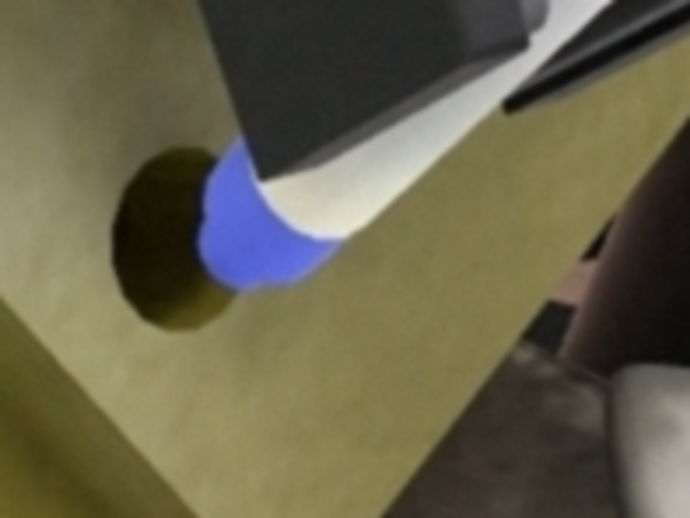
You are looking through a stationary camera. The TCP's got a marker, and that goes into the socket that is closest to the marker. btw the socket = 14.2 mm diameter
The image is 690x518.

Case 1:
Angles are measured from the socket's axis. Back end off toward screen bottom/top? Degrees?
Toward screen top, 29°
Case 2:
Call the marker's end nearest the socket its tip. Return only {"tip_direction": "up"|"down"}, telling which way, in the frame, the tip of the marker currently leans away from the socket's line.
{"tip_direction": "down"}
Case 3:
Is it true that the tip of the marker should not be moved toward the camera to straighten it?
No
